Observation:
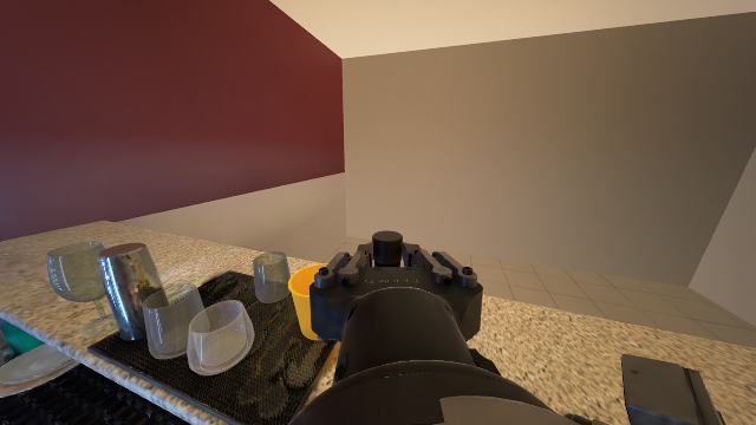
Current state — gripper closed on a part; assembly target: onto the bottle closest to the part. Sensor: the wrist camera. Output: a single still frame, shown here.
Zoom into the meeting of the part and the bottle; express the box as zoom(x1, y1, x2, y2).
zoom(320, 190, 440, 310)
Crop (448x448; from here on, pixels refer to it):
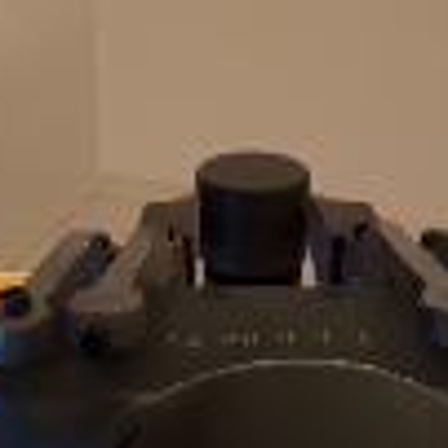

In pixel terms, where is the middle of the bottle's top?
(252, 264)

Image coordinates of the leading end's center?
(251, 249)

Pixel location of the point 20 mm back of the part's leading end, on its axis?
(252, 182)

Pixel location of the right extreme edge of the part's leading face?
(308, 251)

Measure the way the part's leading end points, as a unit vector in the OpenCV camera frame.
[0.00, 0.96, 0.26]

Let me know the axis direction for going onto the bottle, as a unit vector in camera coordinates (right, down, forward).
[-0.02, 0.96, 0.28]

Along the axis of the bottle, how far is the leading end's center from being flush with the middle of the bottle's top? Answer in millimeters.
4.8 mm

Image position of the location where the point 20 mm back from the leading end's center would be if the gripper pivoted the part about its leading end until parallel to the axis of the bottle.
(253, 183)

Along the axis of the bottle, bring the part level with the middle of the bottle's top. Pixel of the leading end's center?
(251, 265)
